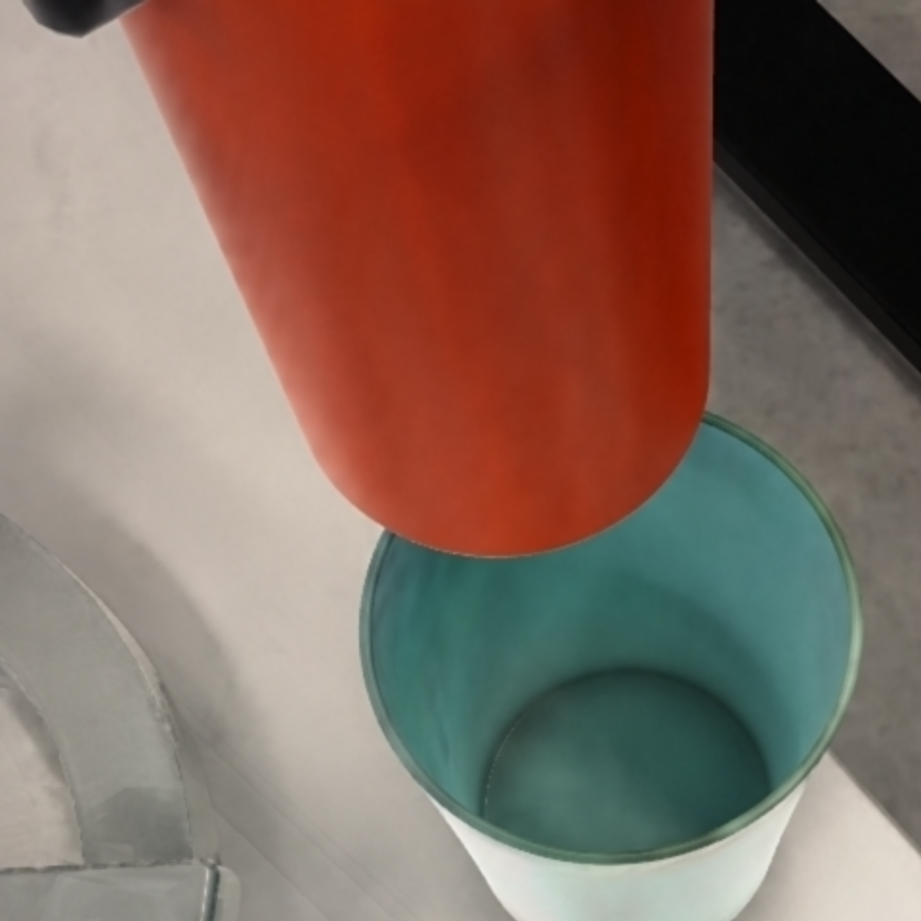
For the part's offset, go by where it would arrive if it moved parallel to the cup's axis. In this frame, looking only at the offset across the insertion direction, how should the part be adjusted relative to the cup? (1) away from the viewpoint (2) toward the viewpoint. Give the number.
2
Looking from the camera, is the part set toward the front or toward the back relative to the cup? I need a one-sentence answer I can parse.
It is set toward the back.
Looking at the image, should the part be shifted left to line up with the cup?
No
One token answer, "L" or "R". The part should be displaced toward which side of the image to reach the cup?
R
